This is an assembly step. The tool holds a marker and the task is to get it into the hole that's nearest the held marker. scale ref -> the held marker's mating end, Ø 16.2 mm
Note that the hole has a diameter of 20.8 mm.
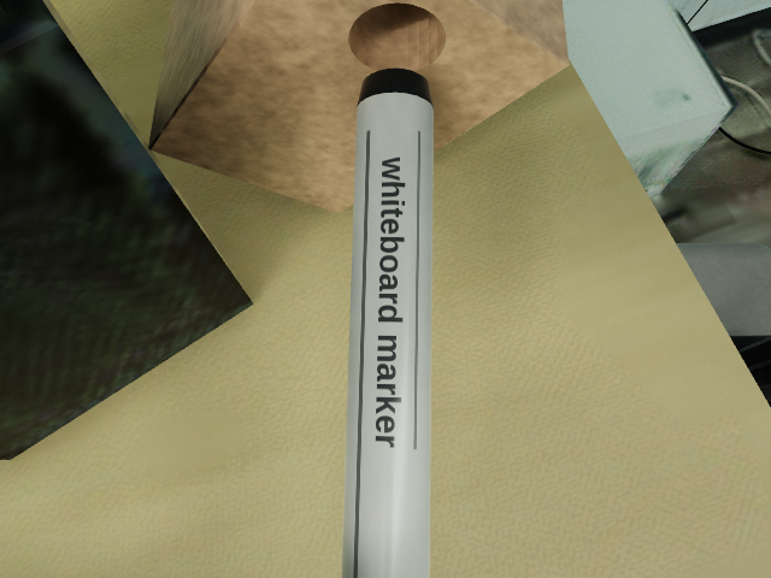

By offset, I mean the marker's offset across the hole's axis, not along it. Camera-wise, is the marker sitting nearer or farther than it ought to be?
farther
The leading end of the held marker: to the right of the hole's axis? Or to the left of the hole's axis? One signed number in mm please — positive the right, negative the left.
0
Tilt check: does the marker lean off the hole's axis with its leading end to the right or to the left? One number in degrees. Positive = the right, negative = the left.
1
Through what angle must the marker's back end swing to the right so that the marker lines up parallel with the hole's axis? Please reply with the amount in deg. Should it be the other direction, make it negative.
1
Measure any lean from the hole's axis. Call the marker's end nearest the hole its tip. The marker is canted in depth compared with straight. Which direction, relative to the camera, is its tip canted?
Toward the camera
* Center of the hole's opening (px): [397, 41]
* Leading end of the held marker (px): [395, 83]
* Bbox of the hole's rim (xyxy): [348, 2, 445, 73]
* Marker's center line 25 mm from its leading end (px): [393, 195]
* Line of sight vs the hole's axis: 48 degrees
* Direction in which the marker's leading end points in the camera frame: [0.02, -0.98, 0.18]
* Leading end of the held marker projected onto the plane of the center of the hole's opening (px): [396, 47]
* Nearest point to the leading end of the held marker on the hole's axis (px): [396, 77]
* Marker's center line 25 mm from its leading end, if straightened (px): [394, 187]
